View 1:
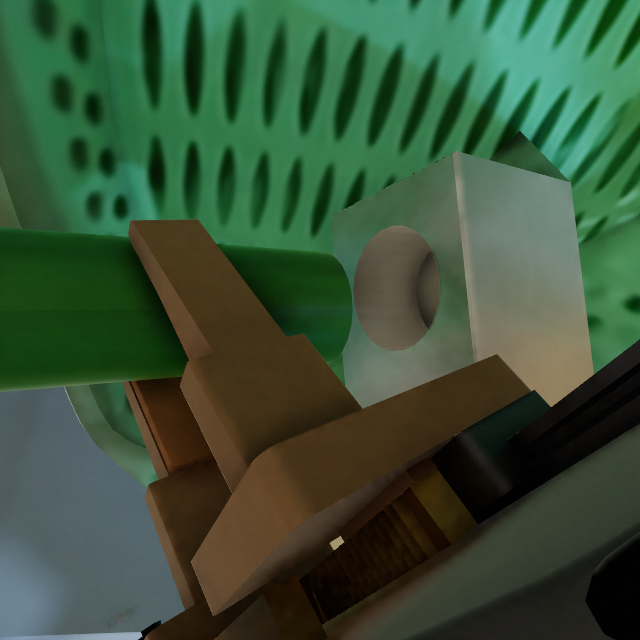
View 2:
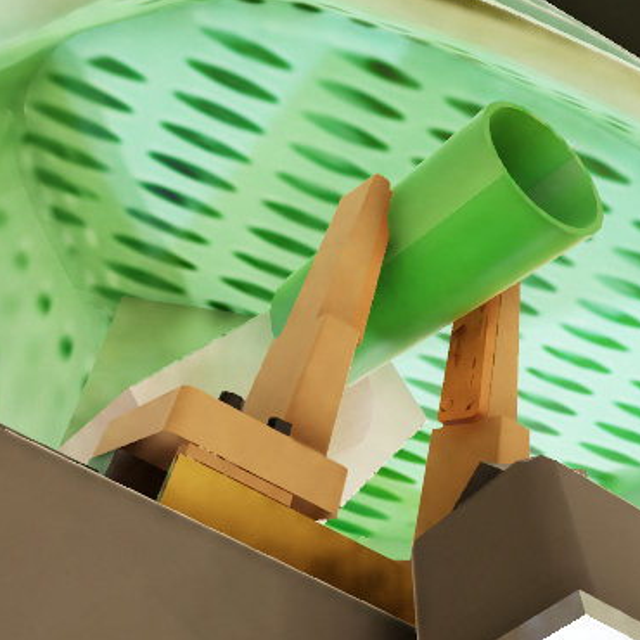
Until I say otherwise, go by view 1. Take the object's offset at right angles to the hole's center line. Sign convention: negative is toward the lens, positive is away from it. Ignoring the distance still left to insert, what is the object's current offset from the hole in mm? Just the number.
12
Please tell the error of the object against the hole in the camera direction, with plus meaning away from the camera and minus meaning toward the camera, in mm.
+12 mm
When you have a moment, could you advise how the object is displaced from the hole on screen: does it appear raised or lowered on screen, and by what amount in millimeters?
Lowered, 5 mm
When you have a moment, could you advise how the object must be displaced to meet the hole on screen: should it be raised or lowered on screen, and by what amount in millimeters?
Raised, 5 mm
